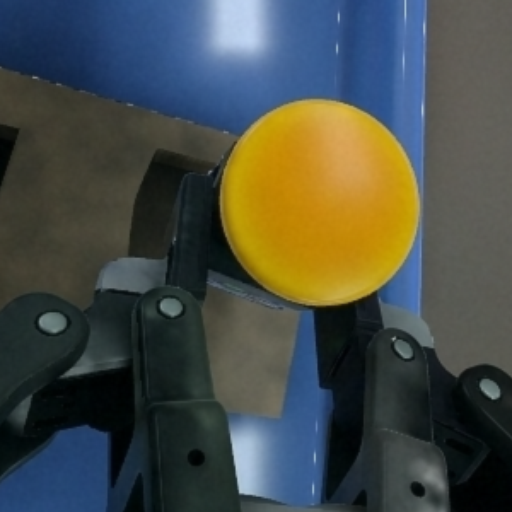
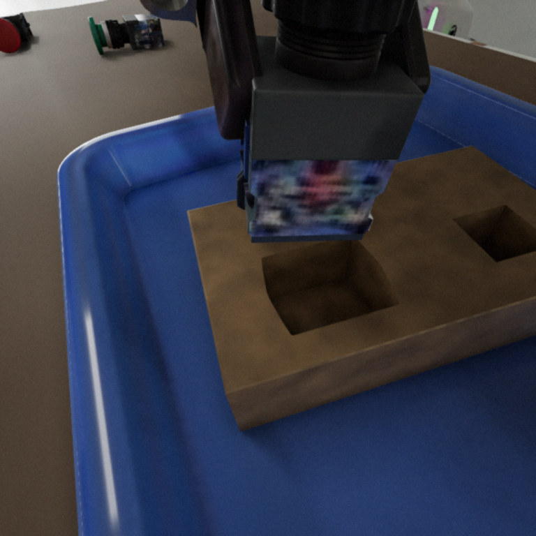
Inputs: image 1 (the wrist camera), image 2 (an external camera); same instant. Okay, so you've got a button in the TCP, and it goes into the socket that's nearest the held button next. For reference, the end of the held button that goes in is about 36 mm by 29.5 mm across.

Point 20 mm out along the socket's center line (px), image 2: (329, 235)
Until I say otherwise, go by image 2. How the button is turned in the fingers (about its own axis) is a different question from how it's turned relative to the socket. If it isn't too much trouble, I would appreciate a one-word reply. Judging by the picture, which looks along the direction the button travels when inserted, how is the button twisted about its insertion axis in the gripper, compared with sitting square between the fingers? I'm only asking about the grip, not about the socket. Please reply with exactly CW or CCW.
CW
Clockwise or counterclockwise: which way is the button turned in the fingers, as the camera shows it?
clockwise
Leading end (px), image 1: (241, 241)
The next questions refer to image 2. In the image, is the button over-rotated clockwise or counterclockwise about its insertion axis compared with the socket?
clockwise
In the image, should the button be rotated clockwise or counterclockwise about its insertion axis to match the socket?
counterclockwise
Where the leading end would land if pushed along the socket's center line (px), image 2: (298, 268)
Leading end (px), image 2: (298, 207)
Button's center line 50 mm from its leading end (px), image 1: (288, 217)
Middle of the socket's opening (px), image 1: (199, 214)
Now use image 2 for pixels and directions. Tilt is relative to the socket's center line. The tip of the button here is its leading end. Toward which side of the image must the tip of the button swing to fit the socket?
Right
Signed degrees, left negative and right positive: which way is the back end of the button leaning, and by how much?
+8.0°
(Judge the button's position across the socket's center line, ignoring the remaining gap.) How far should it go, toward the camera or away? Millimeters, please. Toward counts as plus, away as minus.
+4.2 mm
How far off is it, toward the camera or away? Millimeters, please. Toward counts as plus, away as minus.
-4.2 mm
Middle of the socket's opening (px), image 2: (325, 279)
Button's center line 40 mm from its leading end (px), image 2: (326, 53)
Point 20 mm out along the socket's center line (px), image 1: (217, 211)
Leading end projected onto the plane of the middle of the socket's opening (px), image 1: (214, 243)
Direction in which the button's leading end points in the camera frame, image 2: [-0.07, 0.65, 0.76]
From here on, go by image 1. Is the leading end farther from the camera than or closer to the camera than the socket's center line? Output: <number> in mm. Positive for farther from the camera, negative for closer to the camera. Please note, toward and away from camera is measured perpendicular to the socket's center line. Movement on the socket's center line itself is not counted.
3.9
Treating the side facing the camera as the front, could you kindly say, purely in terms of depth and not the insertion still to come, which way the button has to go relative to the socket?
Toward the front
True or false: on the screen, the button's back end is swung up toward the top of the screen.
True
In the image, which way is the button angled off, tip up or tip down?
Tip down
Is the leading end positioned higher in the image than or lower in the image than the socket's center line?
Lower
